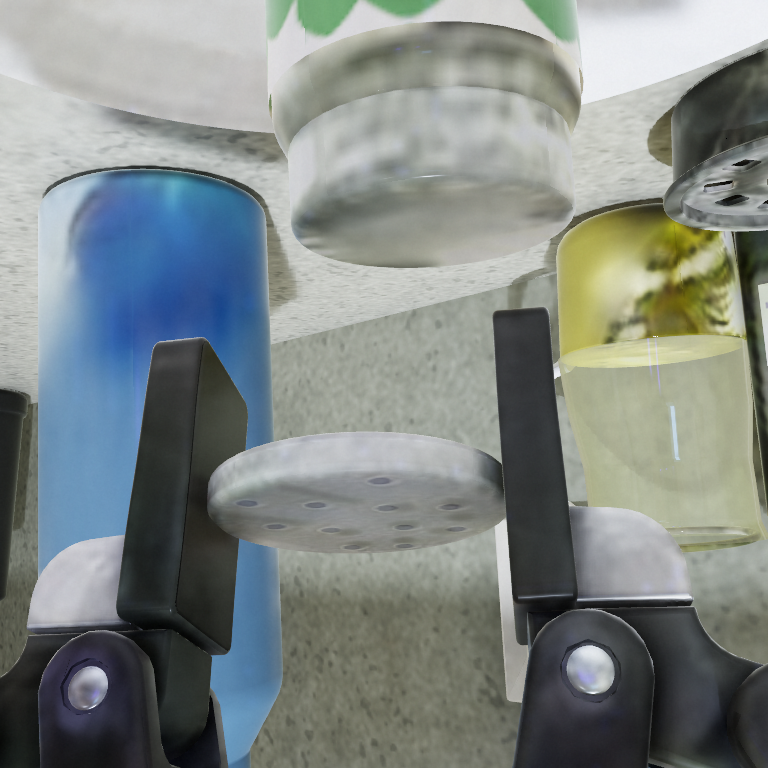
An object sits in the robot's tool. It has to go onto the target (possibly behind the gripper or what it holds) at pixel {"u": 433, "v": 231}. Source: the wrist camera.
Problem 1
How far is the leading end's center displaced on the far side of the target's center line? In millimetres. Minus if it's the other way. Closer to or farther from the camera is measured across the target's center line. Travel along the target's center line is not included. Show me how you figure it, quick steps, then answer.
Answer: Leading end at (359, 482), target at (433, 231)
Gap along the axis ≈ 35.8 mm
Pushed straight on, it lands at (346, 220)
Its miss has a component of 16.4 px closer to the camera
Scale that way ≈ 2.26 px/mm
Offset = 16.4 / 2.26 = 7.3 mm
=> -7.3
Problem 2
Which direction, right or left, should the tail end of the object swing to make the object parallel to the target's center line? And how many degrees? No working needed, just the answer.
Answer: right, 1°
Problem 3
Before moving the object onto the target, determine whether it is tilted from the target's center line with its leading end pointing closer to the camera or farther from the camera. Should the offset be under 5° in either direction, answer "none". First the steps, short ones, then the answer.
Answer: If it were straight, the object would be seen about 88° from end-on
It's seen about 72° from end-on
Its tail end leans 88 - 72 = 16° closer to the camera, so its leading end points farther from the camera
=> farther
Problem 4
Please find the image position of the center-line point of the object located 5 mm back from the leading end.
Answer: (360, 519)
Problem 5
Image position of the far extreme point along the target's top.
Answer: (429, 269)
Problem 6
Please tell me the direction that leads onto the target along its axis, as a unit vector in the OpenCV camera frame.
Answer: [-0.05, -0.99, 0.14]
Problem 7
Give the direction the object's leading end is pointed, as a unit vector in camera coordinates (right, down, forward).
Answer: [-0.03, -0.91, 0.41]
